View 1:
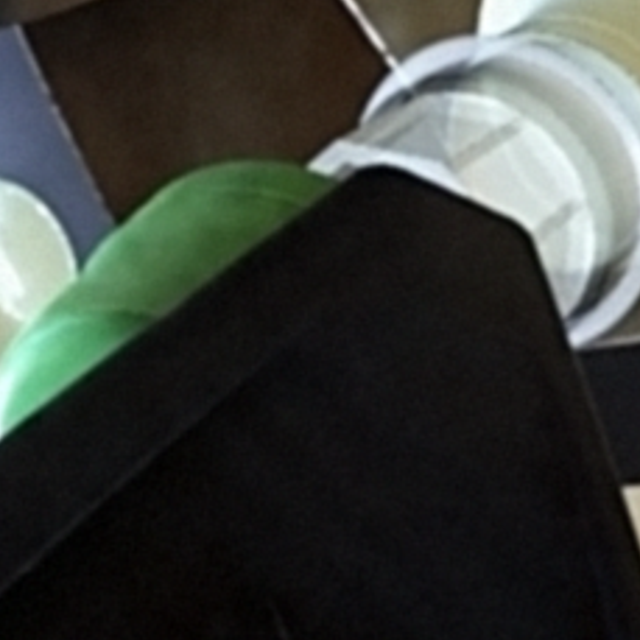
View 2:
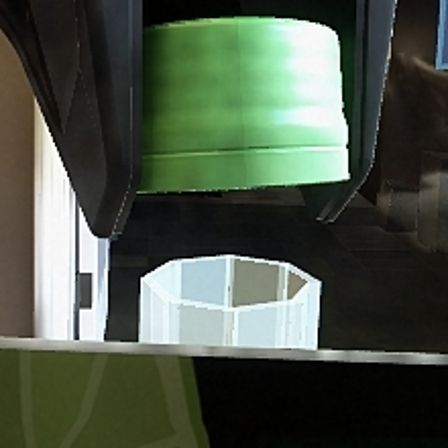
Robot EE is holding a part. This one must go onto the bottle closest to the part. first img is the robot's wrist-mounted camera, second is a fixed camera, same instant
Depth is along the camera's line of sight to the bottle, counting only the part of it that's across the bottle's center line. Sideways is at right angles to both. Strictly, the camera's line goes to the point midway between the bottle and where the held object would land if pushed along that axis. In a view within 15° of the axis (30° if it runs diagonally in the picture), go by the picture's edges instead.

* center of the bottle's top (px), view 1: [385, 284]
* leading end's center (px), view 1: [297, 346]
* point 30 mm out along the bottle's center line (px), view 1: [105, 491]
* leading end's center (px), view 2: [234, 185]
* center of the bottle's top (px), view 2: [232, 280]
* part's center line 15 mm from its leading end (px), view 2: [228, 51]
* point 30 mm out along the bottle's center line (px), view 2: [243, 15]
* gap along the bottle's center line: 11.2 mm
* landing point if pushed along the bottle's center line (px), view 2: [230, 280]
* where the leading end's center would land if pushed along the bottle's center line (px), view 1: [386, 281]
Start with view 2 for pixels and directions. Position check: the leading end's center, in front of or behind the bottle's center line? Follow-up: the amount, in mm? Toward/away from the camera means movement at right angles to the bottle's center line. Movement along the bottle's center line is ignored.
in front, 0.2 mm
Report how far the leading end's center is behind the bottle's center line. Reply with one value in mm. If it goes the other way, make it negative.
-0.2
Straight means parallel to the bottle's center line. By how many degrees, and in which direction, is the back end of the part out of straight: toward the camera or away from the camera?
9°, away from the camera
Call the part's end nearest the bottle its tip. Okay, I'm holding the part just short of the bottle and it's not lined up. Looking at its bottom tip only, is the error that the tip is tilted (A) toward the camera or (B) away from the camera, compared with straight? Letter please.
A
